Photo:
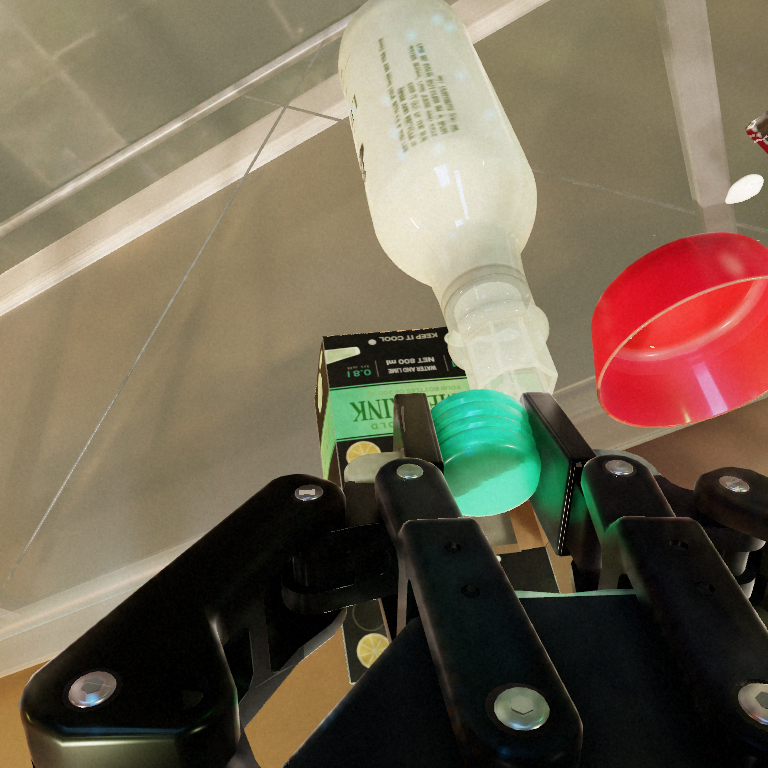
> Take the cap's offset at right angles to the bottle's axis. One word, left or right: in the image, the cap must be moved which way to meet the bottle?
right
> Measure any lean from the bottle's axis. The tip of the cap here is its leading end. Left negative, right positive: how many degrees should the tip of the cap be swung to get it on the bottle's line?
-3°
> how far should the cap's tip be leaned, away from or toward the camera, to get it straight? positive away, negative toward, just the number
-11°
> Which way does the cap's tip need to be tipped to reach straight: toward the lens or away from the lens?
Toward the lens, by 11°.
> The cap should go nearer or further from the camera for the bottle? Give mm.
Nearer, 3.3 mm.
